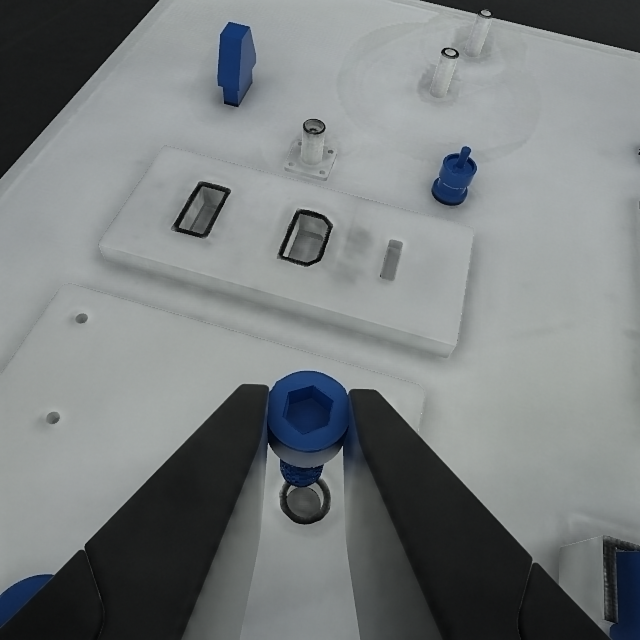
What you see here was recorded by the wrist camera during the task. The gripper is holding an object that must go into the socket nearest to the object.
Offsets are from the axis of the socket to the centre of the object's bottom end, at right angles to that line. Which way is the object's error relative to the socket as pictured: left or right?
Left
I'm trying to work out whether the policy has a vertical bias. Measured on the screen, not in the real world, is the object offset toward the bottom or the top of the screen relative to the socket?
Bottom
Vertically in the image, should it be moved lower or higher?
Higher
